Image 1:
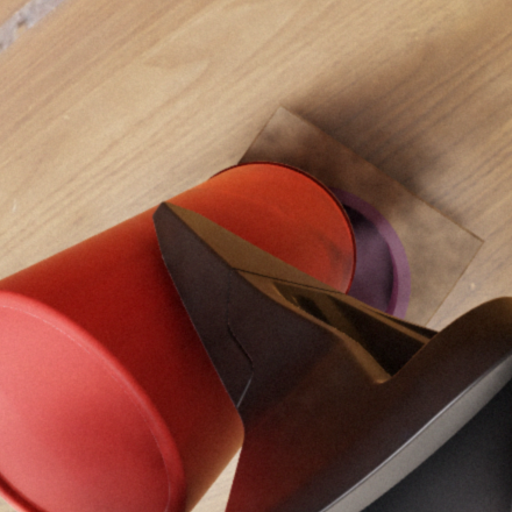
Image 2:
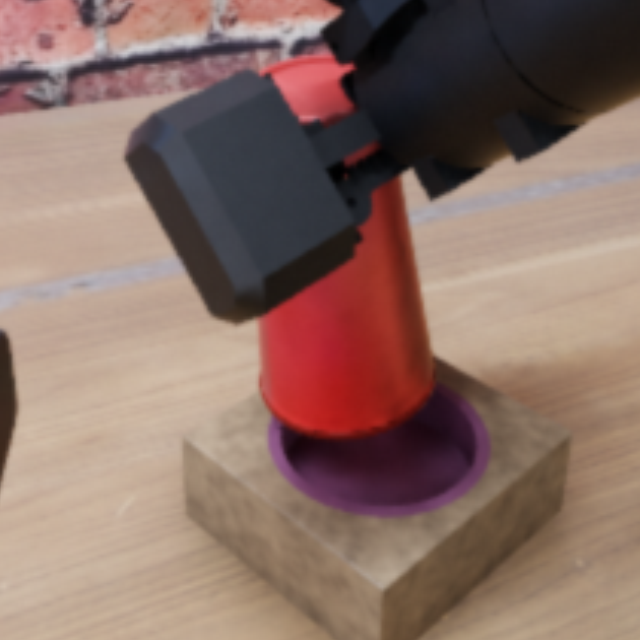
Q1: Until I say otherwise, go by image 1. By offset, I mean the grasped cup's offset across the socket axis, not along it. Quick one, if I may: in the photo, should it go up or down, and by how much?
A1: Down, 17.3 mm
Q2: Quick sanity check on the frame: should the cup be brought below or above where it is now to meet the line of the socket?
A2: Below
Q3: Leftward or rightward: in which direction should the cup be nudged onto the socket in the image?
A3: Rightward
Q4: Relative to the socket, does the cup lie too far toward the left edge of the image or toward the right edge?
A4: It lies too far toward the left edge.
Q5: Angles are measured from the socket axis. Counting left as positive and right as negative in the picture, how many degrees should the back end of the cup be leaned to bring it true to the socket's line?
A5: -6°
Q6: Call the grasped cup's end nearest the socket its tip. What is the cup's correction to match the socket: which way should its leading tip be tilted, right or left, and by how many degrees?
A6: Left, 6 degrees
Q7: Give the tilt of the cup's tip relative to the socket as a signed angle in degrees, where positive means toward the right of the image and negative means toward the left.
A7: +6°
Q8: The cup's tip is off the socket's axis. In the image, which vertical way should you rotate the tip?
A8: Down
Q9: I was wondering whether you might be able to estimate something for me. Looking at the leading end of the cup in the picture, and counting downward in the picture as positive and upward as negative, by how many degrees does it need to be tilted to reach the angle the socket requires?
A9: +6°
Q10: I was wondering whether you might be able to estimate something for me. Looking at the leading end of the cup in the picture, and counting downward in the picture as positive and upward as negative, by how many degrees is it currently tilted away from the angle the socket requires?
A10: -6°
